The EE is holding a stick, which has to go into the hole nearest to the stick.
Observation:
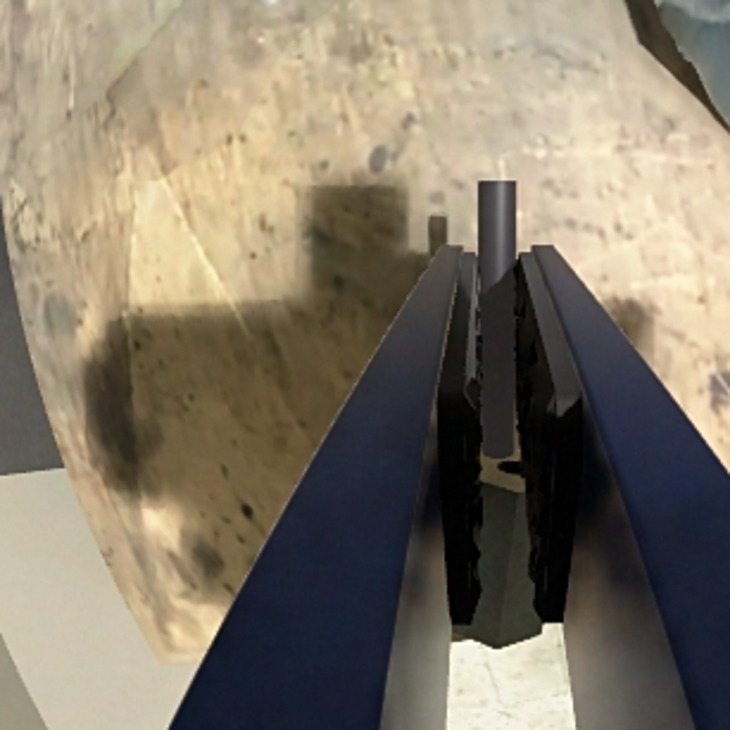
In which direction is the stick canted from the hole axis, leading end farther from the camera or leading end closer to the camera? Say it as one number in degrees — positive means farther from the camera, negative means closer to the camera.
+8
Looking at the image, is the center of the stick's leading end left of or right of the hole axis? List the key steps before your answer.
Leading end at (497, 450), hole at (514, 467)
Gap along the axis ≈ 4.7 mm
Pushed straight in, it lands at (495, 475)
Its miss has a component of 17.9 px left
Scale that way ≈ 5.61 px/mm
Offset = 17.9 / 5.61 = 3.2 mm
Final answer: left
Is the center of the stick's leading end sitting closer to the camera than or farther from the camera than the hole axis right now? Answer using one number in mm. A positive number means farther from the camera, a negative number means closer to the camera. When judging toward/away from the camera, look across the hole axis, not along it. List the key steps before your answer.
Leading end at (497, 450), hole at (514, 467)
Gap along the axis ≈ 4.7 mm
Pushed straight in, it lands at (495, 475)
Its miss has a component of 9.8 px closer to the camera
Scale that way ≈ 2.19 px/mm
Offset = 9.8 / 2.19 = 4.5 mm
Final answer: -4.5
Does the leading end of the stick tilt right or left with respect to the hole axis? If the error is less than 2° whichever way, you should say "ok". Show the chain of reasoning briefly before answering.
Leading end at (497, 450)
30 mm back along its center line: (497, 278)
If it were straight, that would be at (516, 276)
The difference has a component of 18.2 px left
At about 6.32 px/mm, that's 18.2 / 6.32 = 2.9 mm
Its rear end leans asin(2.9 / 30) = 6° that way, so its leading end points right
Final answer: right
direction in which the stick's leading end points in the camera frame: [0.01, 0.96, 0.28]
